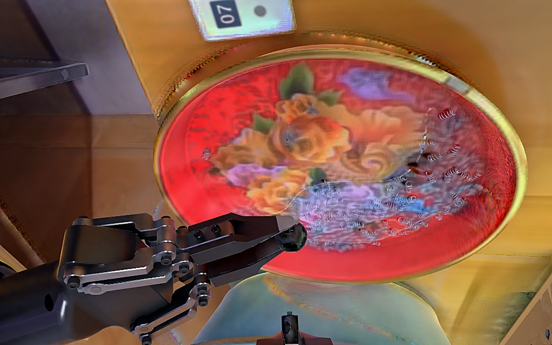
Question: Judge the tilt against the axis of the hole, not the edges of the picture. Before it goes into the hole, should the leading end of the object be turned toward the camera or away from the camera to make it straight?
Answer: away

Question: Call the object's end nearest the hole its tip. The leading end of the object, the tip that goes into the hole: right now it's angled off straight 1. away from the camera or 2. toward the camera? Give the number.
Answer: 2

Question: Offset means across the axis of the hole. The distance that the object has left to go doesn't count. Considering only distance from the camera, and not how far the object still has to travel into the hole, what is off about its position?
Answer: It is too close to the camera

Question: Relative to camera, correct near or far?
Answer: Far

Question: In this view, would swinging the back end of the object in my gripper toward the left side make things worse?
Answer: No

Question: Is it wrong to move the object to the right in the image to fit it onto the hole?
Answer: Yes
